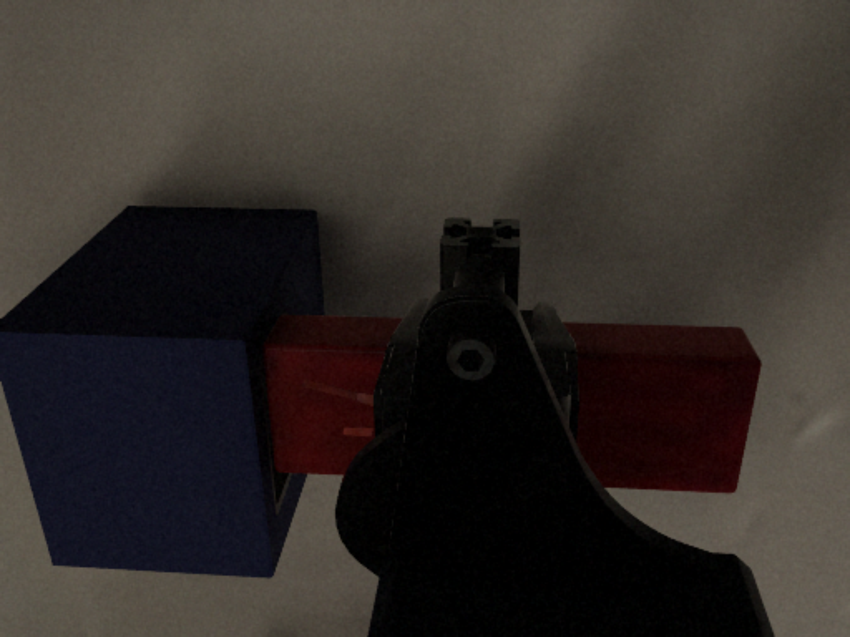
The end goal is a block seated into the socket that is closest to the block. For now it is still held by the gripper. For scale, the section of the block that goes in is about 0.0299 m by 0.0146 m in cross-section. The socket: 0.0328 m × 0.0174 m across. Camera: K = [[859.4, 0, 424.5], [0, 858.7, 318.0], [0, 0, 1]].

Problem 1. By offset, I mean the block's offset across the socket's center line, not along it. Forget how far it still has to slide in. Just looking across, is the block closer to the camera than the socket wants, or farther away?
closer
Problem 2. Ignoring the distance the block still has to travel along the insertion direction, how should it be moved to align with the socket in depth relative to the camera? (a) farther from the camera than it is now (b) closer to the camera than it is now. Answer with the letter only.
a
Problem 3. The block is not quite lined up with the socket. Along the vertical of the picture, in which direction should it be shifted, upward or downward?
Downward
